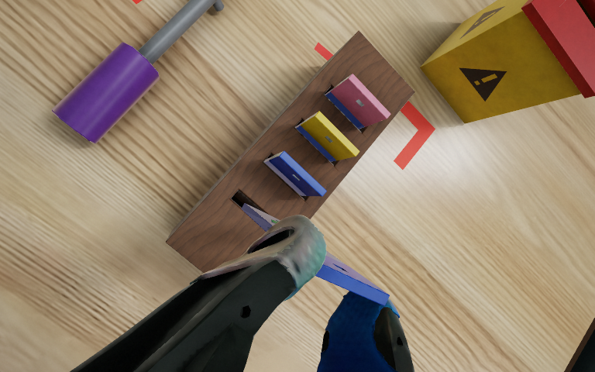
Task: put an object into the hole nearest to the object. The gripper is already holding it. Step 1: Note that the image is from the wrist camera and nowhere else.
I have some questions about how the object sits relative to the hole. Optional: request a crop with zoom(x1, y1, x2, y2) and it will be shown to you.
zoom(160, 150, 370, 360)
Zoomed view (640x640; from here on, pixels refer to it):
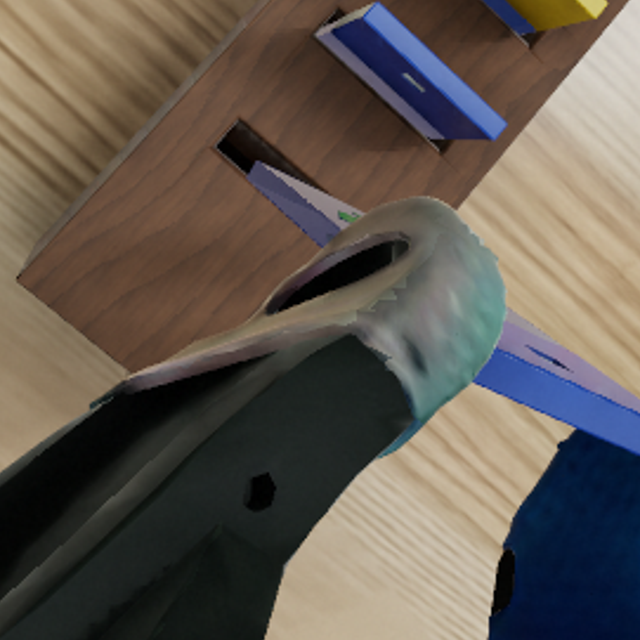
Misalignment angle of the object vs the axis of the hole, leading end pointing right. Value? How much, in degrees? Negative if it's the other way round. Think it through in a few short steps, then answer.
Leading end at (325, 205)
50 mm back along its center line: (462, 313)
If it were straight, that would be at (421, 236)
The difference has a component of 44.0 px right
At about 9.03 px/mm, that's 44.0 / 9.03 = 4.9 mm
Its rear end leans asin(4.9 / 50) = 6° that way, so its leading end points left
=> -6
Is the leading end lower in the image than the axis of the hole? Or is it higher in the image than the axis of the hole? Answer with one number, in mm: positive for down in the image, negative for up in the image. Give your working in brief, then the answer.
Leading end at (325, 205), hole at (293, 191)
Gap along the axis ≈ 13.4 mm
Pushed straight in, it lands at (309, 200)
Its miss has a component of 8.8 px down in the image
Scale that way ≈ 6.27 px/mm
Offset = 8.8 / 6.27 = 1.4 mm
=> +1.4
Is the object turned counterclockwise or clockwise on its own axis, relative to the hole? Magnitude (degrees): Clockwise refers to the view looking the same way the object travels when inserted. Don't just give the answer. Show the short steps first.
Across its leading end, its midline runs from (320, 215) to (331, 196)
Matched to the hole, that would run from (318, 213) to (333, 197)
So it's rolled about 15° counterclockwise
=> Counterclockwise, 15°
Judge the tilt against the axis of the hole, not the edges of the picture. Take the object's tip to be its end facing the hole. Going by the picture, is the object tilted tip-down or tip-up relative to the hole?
tip-up
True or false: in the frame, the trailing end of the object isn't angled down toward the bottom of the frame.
False
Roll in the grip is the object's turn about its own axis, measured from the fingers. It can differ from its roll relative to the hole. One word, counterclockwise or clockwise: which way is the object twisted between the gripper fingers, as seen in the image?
counterclockwise
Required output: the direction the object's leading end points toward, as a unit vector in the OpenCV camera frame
[-0.37, -0.15, 0.92]
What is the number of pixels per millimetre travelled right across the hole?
6.2
